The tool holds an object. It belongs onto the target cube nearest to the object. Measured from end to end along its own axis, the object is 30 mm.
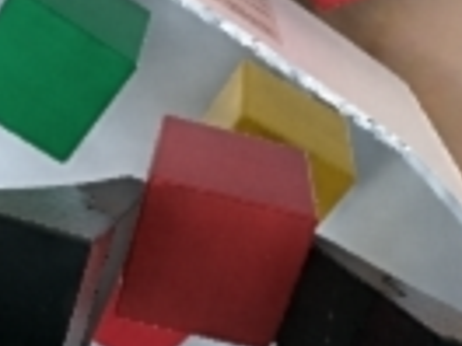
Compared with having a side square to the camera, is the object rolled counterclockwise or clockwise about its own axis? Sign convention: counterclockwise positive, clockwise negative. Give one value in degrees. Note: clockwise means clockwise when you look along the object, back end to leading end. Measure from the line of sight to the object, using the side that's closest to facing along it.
-13
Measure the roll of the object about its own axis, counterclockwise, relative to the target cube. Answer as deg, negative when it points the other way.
16
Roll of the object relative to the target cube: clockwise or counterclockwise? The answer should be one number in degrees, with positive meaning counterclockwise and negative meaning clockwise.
16
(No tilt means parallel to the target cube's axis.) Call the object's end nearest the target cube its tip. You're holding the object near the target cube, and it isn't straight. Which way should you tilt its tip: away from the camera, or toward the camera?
toward
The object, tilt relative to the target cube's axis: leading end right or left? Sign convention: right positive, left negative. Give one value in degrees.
-1
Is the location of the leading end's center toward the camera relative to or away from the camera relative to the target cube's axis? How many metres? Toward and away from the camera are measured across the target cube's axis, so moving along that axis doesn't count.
0.007 m toward
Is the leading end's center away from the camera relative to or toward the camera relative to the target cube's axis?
Toward
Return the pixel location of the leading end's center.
(216, 194)
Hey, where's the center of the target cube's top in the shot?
(263, 198)
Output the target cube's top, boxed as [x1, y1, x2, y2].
[169, 114, 360, 272]
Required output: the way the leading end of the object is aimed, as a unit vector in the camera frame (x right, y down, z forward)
[0.06, -0.44, 0.90]
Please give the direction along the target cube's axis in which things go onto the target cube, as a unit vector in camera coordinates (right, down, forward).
[0.08, -0.54, 0.83]
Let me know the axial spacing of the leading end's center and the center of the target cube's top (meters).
0.009
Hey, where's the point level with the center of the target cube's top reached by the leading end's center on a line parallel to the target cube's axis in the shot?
(218, 171)
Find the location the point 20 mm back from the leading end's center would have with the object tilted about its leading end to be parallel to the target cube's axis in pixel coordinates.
(211, 254)
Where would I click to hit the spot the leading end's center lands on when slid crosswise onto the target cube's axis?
(263, 222)
